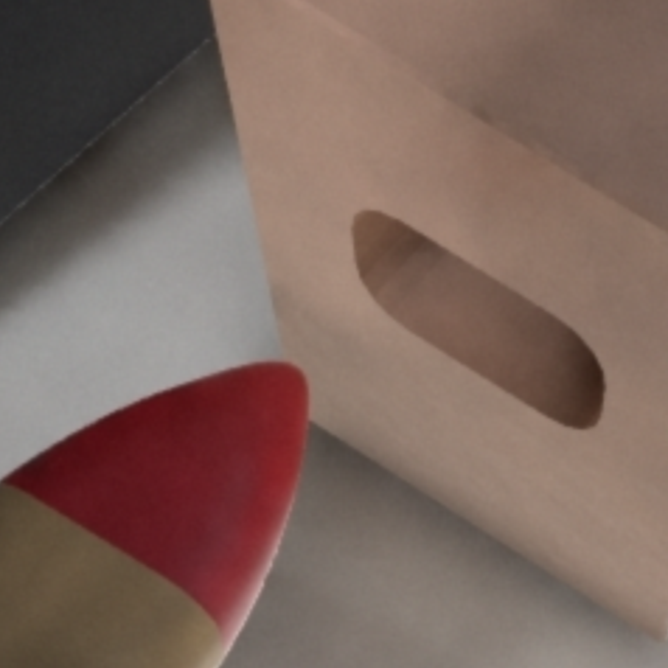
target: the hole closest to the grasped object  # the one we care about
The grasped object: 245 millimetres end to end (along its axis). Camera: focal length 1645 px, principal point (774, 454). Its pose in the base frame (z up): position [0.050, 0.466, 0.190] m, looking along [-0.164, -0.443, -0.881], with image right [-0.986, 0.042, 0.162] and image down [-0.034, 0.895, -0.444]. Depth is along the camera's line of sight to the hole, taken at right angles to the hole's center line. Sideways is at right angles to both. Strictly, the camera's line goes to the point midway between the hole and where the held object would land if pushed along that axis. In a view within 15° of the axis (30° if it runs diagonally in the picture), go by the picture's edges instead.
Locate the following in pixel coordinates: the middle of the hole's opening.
(477, 323)
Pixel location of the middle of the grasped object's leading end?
(294, 373)
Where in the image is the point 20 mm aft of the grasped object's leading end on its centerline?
(148, 531)
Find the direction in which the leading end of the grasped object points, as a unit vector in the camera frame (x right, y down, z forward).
[0.47, -0.70, 0.54]
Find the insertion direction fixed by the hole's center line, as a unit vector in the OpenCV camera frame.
[0.51, -0.73, 0.46]
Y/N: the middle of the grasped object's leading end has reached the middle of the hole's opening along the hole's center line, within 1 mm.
no
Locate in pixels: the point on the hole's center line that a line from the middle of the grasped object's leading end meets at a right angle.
(375, 442)
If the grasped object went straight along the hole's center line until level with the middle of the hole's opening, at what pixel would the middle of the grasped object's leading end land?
(401, 255)
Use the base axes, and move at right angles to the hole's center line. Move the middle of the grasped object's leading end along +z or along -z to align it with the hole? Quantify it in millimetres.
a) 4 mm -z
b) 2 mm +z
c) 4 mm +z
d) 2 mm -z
a
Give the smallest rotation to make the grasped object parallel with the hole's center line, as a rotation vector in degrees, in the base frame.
[-4, 3, -2]
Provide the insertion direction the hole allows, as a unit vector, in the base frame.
[-0.55, -0.83, 0.00]
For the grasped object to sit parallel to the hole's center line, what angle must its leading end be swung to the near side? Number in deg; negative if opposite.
+5
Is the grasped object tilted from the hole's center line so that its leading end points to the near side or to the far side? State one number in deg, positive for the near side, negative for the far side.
-5
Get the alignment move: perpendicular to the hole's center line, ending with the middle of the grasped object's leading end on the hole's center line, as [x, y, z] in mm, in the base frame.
[-7.4, 4.9, -3.8]
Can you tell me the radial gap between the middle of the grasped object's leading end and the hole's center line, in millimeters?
10 mm
